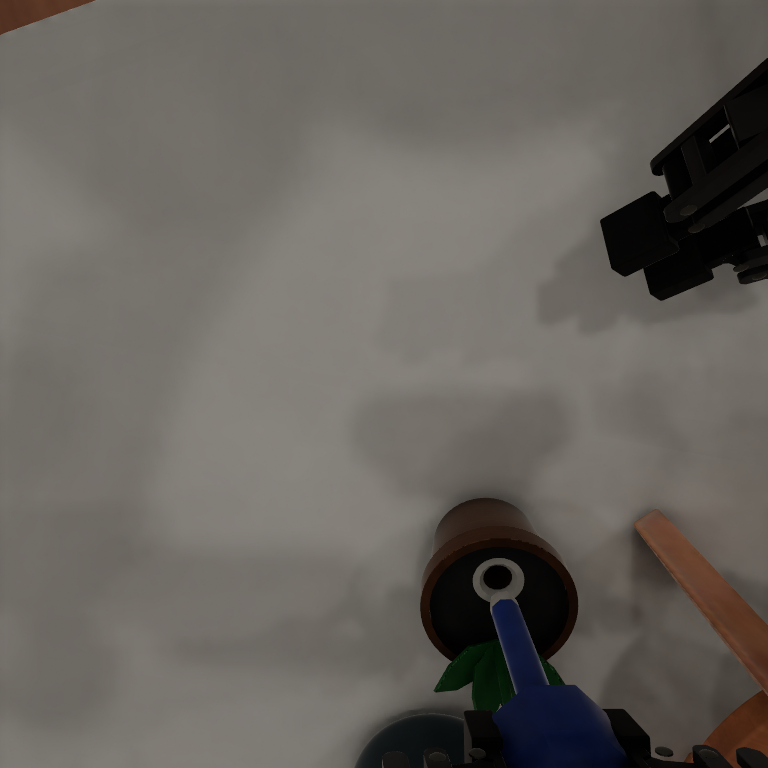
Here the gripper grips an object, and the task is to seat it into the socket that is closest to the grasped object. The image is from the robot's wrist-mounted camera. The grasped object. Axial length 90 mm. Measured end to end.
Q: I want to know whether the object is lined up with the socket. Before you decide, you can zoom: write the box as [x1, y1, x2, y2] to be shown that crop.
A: [440, 470, 640, 670]
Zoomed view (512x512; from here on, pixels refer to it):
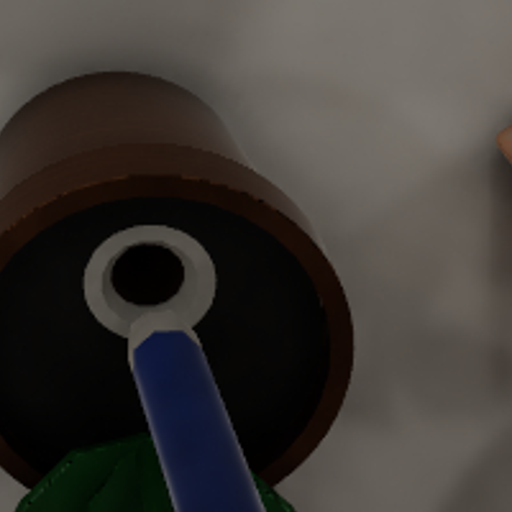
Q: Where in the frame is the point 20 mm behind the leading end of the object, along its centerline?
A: (186, 416)
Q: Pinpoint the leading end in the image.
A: (158, 334)
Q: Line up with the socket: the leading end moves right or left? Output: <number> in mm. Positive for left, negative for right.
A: -0.6
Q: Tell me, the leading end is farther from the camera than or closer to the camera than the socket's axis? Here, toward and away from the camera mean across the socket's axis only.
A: Closer
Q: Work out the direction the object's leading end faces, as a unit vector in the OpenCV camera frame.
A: [-0.01, -0.22, 0.97]
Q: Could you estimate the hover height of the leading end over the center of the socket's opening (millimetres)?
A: 24.2
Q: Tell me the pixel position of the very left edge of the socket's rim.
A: (105, 292)
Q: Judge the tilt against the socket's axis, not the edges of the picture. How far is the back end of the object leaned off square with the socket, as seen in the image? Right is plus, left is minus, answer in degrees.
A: 4°
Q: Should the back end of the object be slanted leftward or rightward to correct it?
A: It should be slanted leftward.
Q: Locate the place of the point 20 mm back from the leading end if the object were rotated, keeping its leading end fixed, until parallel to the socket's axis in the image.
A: (178, 421)
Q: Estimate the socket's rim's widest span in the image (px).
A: 90
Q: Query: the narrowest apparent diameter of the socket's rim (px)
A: 79
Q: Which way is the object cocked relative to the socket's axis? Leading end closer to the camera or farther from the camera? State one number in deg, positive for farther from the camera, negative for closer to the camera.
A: 1
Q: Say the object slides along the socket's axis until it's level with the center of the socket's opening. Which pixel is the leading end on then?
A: (137, 246)
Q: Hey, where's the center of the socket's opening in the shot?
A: (149, 283)
